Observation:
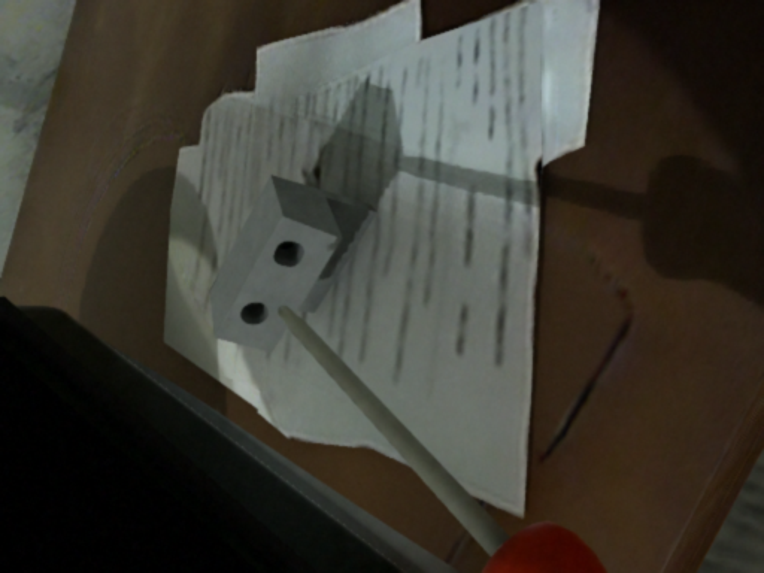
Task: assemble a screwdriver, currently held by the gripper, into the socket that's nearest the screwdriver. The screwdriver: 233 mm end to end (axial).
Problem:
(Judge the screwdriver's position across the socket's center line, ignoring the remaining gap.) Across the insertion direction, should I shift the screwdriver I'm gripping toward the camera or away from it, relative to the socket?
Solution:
I should shift it toward the camera.

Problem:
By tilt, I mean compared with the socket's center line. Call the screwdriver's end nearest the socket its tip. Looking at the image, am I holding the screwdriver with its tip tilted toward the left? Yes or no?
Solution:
Yes

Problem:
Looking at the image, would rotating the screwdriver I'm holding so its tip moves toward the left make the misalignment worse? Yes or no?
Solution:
Yes

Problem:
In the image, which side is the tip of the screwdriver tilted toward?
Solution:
Left

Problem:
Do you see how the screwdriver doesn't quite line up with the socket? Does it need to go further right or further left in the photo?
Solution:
It needs to go further right.

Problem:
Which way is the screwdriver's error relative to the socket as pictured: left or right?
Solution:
Left

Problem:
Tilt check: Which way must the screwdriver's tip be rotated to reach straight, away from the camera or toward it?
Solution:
The tip must be rotated 6° toward the camera.
